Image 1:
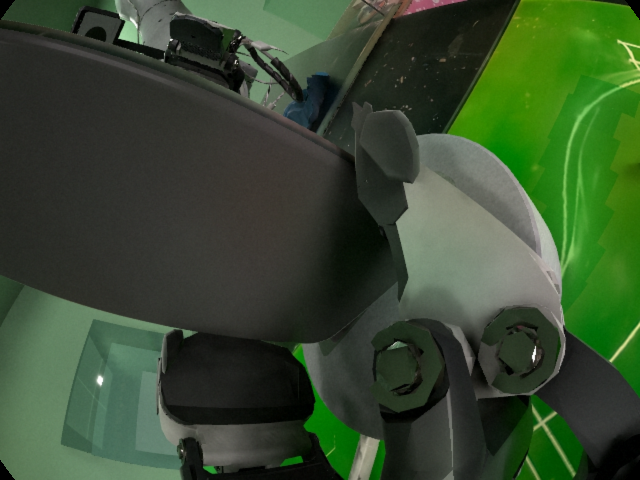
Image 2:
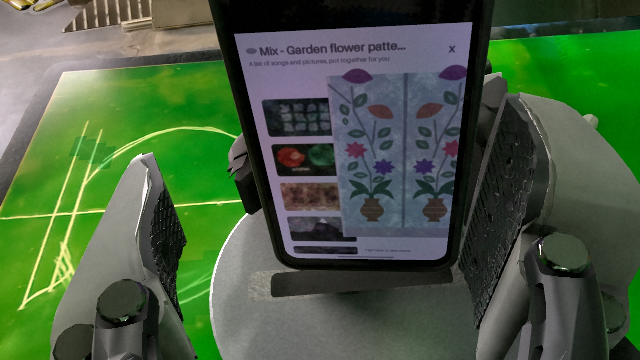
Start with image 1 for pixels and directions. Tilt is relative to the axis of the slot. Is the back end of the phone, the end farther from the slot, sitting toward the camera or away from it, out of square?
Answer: Toward the camera
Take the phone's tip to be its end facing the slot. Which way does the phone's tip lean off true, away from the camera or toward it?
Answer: Away
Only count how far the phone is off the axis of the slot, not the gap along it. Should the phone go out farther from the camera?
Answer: Yes
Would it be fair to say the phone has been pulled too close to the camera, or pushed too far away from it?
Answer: pulled
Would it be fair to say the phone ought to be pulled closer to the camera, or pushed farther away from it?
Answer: pushed
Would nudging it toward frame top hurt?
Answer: No
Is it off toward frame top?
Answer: No
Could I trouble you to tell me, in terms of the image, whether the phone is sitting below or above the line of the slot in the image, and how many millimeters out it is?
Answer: Below, 5.3 mm
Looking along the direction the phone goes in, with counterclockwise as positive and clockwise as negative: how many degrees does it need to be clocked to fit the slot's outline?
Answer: 9°
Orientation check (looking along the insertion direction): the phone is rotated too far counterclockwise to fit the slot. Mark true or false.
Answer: False
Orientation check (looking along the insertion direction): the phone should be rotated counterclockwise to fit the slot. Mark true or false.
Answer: True
